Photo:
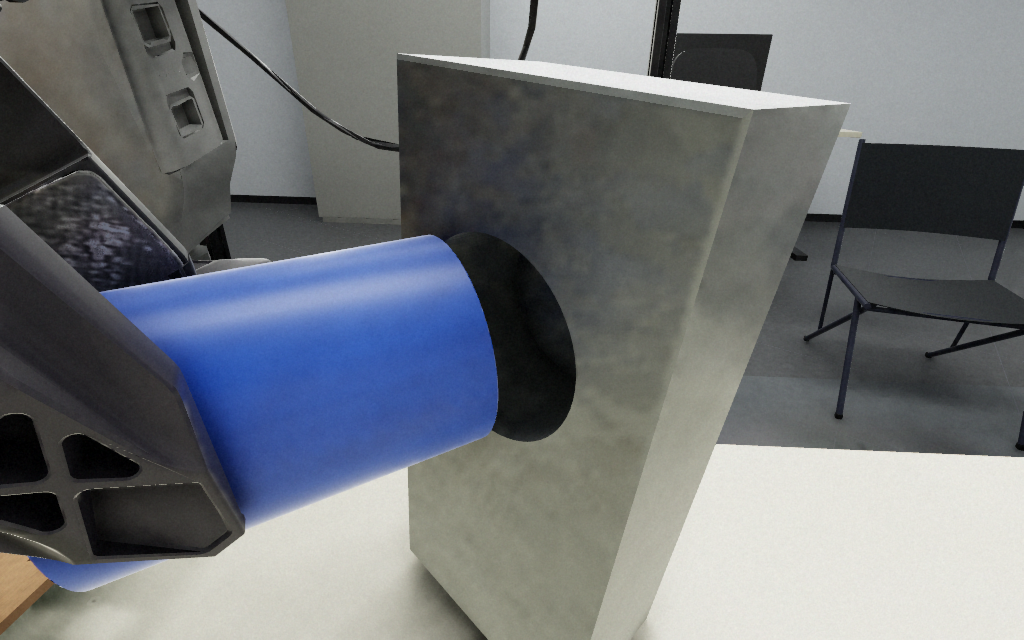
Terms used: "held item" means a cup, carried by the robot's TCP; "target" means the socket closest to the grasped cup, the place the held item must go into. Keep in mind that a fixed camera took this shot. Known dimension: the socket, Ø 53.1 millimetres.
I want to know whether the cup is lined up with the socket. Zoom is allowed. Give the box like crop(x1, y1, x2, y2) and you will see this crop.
crop(30, 0, 620, 590)
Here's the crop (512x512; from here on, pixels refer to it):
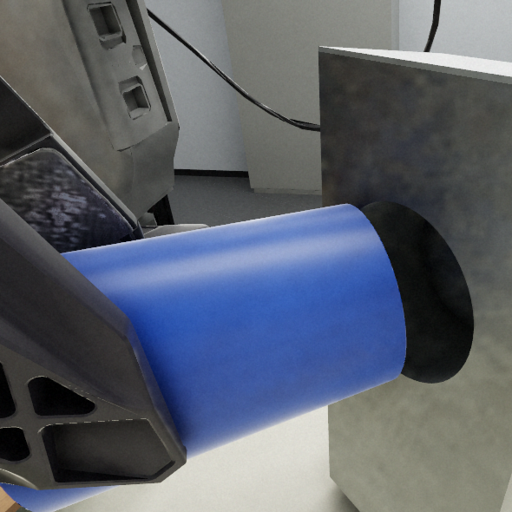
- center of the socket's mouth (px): (398, 295)
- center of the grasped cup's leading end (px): (363, 293)
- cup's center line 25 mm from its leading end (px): (272, 318)
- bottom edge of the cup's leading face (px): (389, 379)
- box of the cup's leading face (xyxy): [331, 203, 406, 379]
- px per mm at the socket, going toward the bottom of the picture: 3.6
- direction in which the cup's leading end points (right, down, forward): [0.87, -0.24, 0.44]
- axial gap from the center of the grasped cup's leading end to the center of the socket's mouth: 7 mm
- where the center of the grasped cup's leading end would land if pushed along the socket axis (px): (382, 285)

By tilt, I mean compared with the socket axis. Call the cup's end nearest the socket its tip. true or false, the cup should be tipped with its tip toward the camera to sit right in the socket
false

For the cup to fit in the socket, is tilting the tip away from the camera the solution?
Yes

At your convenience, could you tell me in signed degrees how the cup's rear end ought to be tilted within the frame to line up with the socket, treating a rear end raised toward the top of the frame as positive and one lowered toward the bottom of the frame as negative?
-7°

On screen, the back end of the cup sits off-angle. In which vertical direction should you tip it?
Down

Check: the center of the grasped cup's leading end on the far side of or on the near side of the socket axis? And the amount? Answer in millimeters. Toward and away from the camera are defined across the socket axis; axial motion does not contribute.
5 mm to the far side

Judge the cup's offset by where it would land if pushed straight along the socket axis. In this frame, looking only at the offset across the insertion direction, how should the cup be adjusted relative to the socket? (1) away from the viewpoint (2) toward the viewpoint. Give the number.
2

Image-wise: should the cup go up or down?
Down

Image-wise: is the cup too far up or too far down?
Too far up
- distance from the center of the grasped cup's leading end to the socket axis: 7 mm
